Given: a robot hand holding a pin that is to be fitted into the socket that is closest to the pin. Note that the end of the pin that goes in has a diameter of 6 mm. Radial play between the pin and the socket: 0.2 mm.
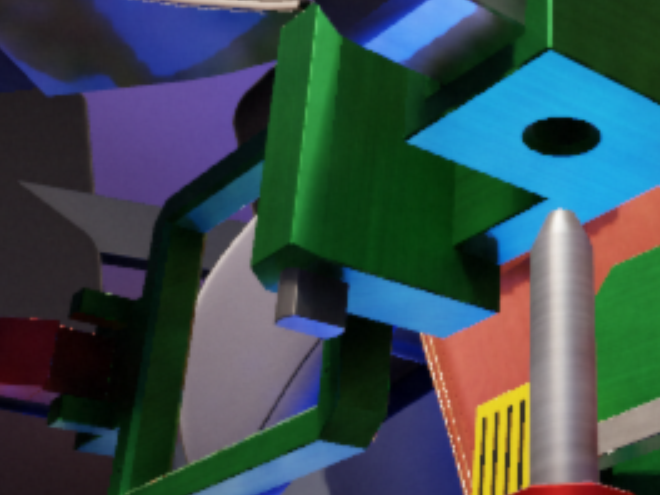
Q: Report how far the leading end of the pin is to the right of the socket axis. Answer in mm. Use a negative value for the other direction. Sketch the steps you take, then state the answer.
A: Leading end at (561, 214), socket at (561, 135)
Gap along the axis ≈ 13.3 mm
Pushed straight in, it lands at (561, 98)
Its miss has a component of 0.1 px to the left
Scale that way ≈ 9.59 px/mm
Offset = 0.1 / 9.59 = 0.0 mm
So: 0.0
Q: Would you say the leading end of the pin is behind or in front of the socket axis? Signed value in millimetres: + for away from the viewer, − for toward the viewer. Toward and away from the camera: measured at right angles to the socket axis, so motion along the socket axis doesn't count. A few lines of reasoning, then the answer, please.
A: Leading end at (561, 214), socket at (561, 135)
Gap along the axis ≈ 13.3 mm
Pushed straight in, it lands at (561, 98)
Its miss has a component of 37.0 px toward the viewer
Scale that way ≈ 4.94 px/mm
Offset = 37.0 / 4.94 = 7.5 mm
So: -7.5
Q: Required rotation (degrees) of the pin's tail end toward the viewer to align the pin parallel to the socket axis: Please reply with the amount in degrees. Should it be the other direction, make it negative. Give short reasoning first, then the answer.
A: If it were straight, the pin would be seen about 63° from end-on
It's seen about 59° from end-on
Its tail end leans 63 - 59 = 4° toward the viewer, so its leading end points away from the viewer
So: -4
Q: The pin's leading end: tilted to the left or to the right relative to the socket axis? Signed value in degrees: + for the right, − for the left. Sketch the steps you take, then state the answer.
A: Leading end at (561, 214)
20 mm back along its center line: (563, 406)
If it were straight, that would be at (563, 412)
The difference has a component of 0.5 px to the right
At about 11.29 px/mm, that's 0.5 / 11.29 = 0.0 mm
Its tail end leans asin(0.0 / 20) = 0° that way
So: 0
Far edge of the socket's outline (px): (561, 151)
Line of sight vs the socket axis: 60°
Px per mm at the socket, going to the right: 9.3
